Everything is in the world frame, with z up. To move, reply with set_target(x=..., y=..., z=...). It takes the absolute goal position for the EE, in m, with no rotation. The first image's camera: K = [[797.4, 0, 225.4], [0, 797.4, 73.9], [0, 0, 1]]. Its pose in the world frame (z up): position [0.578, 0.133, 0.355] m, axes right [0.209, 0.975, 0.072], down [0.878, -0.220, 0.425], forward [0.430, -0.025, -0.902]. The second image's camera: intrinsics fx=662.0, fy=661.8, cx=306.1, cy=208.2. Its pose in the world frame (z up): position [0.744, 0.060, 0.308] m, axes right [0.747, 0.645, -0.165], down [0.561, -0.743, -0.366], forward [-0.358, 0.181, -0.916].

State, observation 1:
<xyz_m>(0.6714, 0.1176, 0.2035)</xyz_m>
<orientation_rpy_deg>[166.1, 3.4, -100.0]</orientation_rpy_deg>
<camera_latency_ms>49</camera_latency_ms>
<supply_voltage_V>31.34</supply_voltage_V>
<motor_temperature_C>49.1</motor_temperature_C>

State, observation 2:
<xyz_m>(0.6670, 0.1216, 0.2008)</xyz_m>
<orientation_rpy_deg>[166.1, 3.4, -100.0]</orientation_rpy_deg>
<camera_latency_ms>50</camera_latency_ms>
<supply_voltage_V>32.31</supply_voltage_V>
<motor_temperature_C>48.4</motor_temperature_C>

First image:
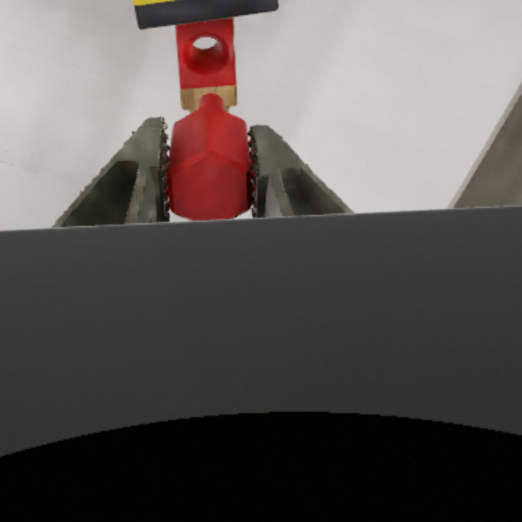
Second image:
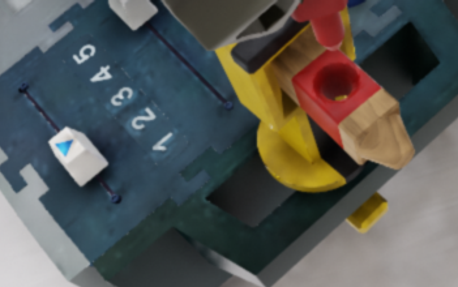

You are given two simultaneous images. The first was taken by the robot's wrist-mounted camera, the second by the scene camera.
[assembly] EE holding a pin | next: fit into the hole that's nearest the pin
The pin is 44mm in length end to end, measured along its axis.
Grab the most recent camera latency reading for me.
50 ms
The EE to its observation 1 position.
set_target(x=0.6714, y=0.1176, z=0.2035)
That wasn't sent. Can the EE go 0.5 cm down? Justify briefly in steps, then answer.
Now at (0.6670, 0.1216, 0.2008)
Move by (0.0000, 0.0000, -0.0050)
x: 0.6670 + 0.0000 = 0.6670
y: 0.1216 + 0.0000 = 0.1216
z: 0.2008 - 0.0050 = 0.1958
Final answer: set_target(x=0.6670, y=0.1216, z=0.1958)
